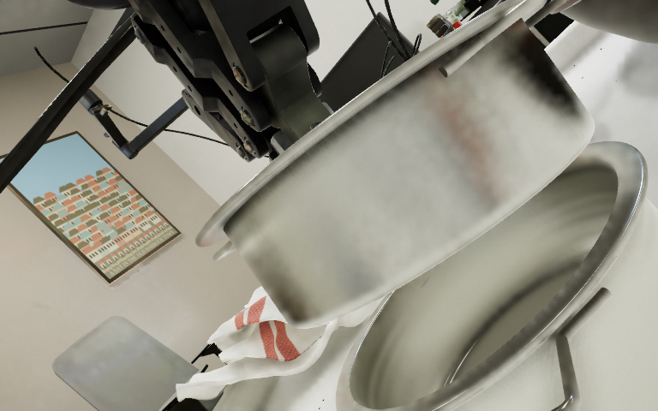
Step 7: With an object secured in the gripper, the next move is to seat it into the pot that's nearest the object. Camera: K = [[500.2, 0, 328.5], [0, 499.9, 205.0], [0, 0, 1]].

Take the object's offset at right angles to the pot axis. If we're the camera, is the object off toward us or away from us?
toward us
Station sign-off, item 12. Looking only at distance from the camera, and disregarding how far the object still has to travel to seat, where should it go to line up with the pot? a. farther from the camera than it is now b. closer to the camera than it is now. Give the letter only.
a
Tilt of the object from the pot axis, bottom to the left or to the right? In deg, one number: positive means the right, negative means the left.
-9.8
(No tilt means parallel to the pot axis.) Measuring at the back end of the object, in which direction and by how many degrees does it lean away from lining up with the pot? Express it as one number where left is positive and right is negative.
-9.8°
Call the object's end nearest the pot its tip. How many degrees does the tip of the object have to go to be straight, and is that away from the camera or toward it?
4.3°, away from the camera
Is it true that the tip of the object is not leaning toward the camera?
No
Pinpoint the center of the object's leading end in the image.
(433, 228)
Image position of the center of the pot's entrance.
(465, 272)
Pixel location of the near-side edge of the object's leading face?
(464, 250)
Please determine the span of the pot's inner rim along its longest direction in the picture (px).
348
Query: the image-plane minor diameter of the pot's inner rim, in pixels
118
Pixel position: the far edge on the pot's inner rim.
(437, 243)
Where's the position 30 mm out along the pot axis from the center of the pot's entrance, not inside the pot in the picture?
(385, 192)
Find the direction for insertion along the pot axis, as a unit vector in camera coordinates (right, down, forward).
[0.71, 0.70, 0.04]
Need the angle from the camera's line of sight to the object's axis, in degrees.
82.1
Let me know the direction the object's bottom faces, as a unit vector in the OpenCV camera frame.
[0.57, 0.82, -0.02]
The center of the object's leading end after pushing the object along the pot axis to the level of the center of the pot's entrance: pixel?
(478, 272)
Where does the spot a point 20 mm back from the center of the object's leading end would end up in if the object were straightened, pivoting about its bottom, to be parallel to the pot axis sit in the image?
(377, 171)
